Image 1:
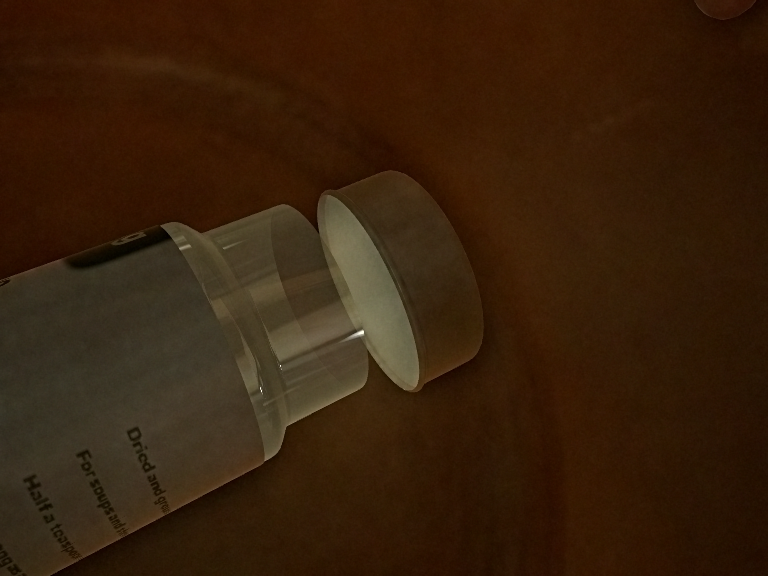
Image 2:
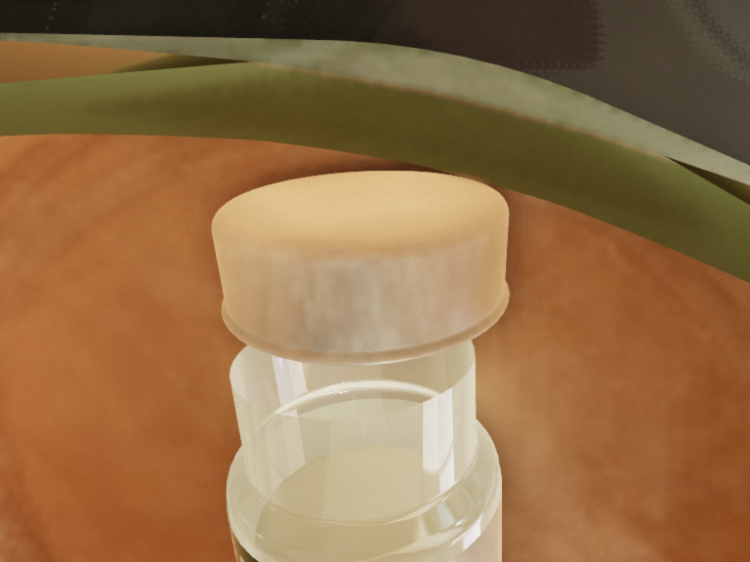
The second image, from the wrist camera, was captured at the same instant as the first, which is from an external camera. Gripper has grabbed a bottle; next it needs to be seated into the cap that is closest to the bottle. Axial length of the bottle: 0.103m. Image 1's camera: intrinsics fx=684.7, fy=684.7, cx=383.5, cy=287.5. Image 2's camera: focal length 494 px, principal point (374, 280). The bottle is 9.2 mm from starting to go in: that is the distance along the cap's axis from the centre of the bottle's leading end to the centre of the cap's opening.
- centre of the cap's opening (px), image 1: (366, 293)
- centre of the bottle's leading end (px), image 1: (316, 298)
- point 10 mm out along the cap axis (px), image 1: (317, 315)
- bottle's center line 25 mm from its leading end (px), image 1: (183, 356)
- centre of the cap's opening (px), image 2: (365, 289)
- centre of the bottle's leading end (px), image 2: (352, 351)
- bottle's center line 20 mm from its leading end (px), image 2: (363, 463)
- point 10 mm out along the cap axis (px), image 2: (369, 347)
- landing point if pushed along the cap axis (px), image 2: (348, 295)
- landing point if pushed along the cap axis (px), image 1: (361, 278)
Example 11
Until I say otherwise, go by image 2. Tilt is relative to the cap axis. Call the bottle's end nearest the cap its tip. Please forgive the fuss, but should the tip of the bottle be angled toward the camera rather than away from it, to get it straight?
Yes
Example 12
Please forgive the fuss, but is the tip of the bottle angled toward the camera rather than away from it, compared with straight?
No
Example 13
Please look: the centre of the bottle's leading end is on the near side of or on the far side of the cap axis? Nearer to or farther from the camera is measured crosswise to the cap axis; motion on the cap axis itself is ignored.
near side
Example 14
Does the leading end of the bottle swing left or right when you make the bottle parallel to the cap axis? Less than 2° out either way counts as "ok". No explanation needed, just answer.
ok
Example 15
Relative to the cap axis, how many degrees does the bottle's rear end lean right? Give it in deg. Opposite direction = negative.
1
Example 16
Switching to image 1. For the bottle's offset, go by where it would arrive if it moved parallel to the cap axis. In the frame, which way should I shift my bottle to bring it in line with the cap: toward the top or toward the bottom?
bottom
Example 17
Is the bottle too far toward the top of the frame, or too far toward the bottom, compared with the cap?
Too far toward the top
